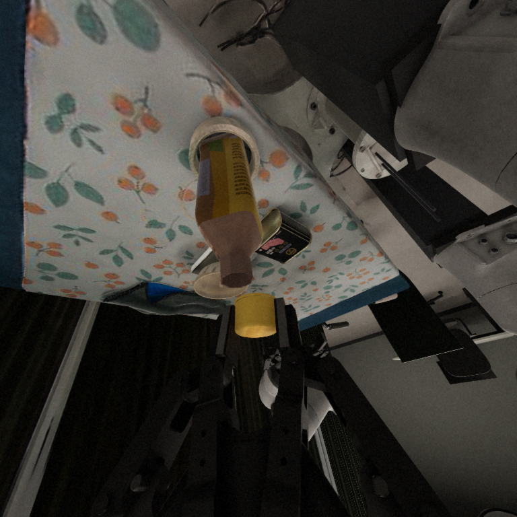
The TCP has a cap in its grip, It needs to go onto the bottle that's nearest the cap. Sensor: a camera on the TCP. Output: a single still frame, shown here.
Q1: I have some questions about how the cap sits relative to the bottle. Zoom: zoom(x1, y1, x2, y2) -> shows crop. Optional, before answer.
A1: zoom(190, 240, 310, 360)
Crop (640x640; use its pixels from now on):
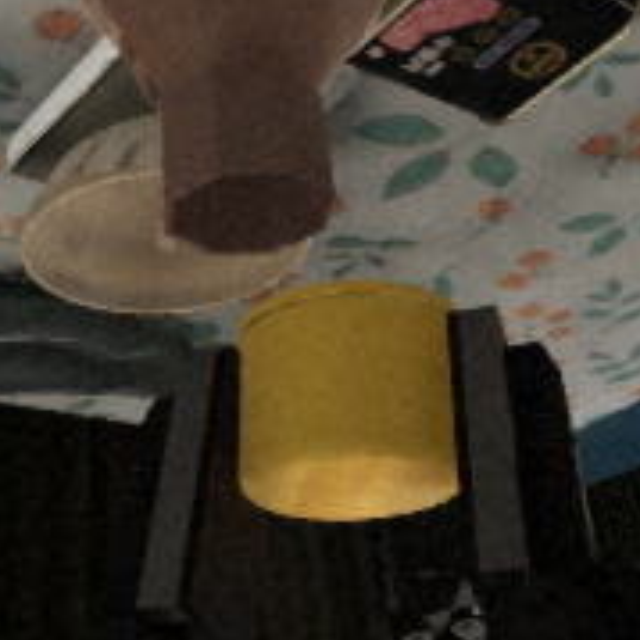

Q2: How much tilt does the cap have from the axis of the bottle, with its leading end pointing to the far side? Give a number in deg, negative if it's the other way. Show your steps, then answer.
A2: If it were straight, the cap would be seen about 66° from end-on
It's seen about 66° from end-on
Its tail end leans 66 - 66 = 0°
Answer: 0

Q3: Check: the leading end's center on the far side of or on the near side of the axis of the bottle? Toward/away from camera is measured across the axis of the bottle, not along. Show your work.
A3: Leading end at x=349, y=331, bottle at x=248, y=215
Gap along the axis ≈ 18.3 mm
Pushed straight on, it lands at x=333, y=220
Its miss has a component of 15.6 px to the far side
Scale that way ≈ 3.34 px/mm
Offset = 15.6 / 3.34 = 4.7 mm
Answer: Far side

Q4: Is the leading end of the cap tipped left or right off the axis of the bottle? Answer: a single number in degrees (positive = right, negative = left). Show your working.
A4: Leading end at x=349, y=331
20 mm back along its center line: x=354, y=473
If it were straight, that would be at x=369, y=471
The difference has a component of 14.8 px left
At about 7.56 px/mm, that's 14.8 / 7.56 = 2.0 mm
Its tail end leans asin(2.0 / 20) = 6° that way, so its leading end points right
Answer: +6

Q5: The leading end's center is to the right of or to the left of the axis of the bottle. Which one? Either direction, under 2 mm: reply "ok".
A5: Right

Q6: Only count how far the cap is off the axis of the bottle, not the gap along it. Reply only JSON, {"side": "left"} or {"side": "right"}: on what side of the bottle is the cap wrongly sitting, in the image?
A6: {"side": "right"}
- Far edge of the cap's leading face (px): x=350, y=374
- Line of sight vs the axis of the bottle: 59°
